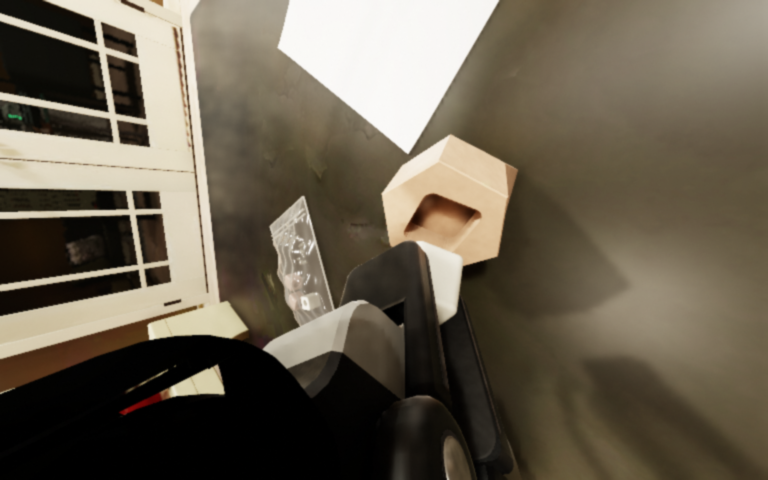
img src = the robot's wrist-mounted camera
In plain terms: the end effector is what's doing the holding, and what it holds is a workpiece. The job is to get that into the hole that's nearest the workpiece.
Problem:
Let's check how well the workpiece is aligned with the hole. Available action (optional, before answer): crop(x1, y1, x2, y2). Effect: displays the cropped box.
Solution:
crop(350, 140, 520, 310)
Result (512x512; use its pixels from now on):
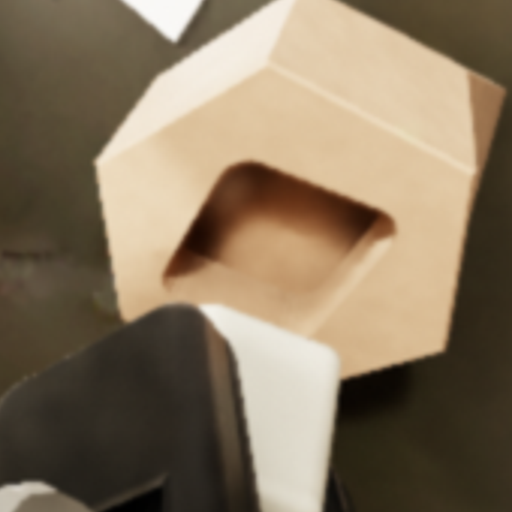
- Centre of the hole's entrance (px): [269, 258]
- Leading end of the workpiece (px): [234, 372]
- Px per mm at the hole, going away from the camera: 7.0
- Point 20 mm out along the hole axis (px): [235, 373]
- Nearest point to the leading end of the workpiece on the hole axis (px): [235, 373]
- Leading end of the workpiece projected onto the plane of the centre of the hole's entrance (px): [267, 258]
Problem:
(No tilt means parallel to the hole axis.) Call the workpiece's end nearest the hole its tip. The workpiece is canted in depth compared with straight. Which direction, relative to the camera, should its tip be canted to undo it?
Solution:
Away from the camera
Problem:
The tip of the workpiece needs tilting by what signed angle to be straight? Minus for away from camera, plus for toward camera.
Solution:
-4°
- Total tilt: 4 deg
